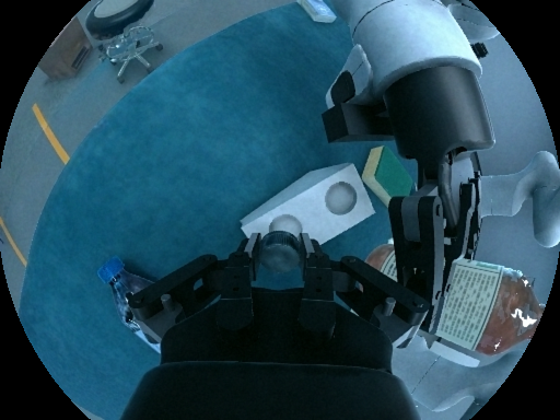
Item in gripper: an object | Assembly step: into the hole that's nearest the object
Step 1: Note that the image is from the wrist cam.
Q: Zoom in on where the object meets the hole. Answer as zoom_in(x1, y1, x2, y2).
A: zoom_in(220, 190, 330, 300)
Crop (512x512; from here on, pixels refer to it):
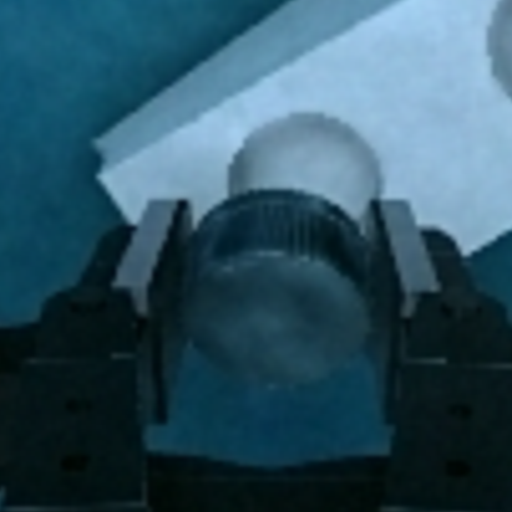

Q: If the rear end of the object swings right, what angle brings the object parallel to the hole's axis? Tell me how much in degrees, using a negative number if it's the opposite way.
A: 2

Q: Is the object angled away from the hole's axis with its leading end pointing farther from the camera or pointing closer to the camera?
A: Closer

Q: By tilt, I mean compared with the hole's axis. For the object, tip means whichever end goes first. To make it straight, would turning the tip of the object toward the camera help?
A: No
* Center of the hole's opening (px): [305, 188]
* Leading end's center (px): [278, 261]
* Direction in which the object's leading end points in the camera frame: [0.02, -0.49, 0.87]
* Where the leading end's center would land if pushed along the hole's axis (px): [278, 189]
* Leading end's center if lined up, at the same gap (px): [310, 259]
